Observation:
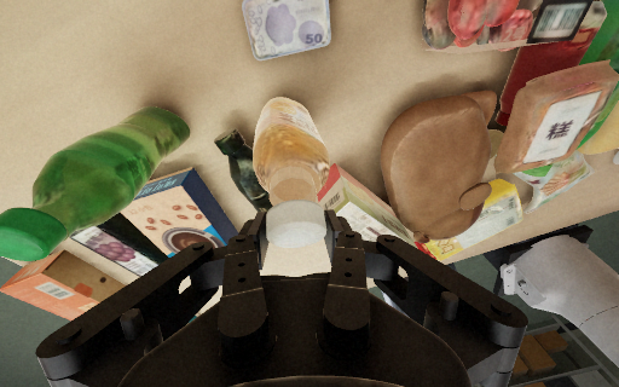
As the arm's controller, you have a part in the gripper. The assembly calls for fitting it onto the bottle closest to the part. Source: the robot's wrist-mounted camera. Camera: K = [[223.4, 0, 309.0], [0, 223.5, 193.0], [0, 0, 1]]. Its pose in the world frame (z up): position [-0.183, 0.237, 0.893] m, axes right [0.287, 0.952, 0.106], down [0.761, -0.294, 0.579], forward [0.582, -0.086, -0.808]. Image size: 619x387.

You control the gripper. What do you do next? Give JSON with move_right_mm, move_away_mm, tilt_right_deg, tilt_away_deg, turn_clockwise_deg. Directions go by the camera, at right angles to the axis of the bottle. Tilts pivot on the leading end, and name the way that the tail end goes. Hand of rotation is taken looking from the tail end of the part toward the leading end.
{"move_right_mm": -0.3, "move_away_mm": -8.5, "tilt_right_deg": -1, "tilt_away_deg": -21, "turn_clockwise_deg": 0}
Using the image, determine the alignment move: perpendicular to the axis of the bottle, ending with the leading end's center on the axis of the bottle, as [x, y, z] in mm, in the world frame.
[-8.3, 1.9, 0.0]
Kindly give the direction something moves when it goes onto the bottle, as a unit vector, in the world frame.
[0.00, 0.00, -1.00]
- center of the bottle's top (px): [293, 196]
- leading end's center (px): [295, 214]
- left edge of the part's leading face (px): [266, 217]
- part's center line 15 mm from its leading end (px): [297, 234]
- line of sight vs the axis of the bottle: 36°
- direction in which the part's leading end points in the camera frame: [-0.12, -0.83, 0.55]
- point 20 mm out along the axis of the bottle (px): [294, 215]
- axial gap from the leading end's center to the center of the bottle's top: 9 mm
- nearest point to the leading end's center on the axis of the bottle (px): [293, 204]
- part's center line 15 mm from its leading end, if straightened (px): [296, 229]
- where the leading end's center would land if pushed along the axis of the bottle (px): [294, 206]
